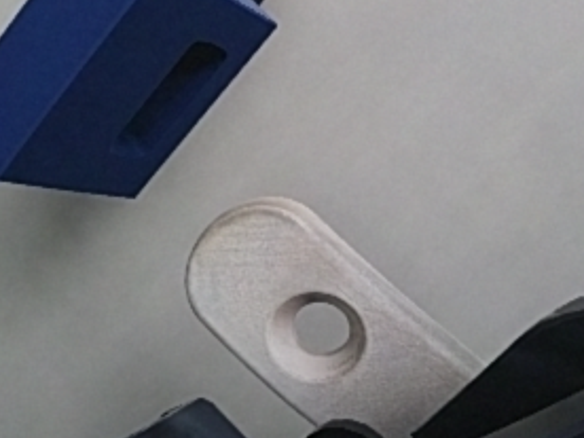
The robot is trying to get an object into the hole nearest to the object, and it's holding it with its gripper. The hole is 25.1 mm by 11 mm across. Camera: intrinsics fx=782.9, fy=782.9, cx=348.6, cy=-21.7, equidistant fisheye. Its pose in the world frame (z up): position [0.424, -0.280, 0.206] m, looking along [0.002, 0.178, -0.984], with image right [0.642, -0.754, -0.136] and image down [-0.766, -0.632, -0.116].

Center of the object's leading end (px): (211, 222)
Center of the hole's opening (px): (168, 102)
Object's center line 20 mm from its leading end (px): (305, 313)
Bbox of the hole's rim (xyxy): [104, 37, 231, 160]
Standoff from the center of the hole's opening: 20.9 mm
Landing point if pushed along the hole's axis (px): (135, 133)

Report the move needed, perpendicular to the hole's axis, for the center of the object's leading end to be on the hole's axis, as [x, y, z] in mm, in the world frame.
[7.4, -0.6, -1.8]

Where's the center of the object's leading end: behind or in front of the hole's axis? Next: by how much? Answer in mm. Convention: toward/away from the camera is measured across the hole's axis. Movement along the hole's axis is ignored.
0.7 mm behind

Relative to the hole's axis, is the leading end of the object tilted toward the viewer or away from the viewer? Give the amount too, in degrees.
17.7° toward

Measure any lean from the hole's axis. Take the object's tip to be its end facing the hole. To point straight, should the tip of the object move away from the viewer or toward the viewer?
away

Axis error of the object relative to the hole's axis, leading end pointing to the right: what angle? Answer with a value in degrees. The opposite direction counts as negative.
-3.4

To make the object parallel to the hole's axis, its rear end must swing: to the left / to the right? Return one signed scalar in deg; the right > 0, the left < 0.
-3.4

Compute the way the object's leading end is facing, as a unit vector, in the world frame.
[0.05, 1.00, 0.01]

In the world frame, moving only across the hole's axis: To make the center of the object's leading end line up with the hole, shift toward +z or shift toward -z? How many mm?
1.8 mm -z
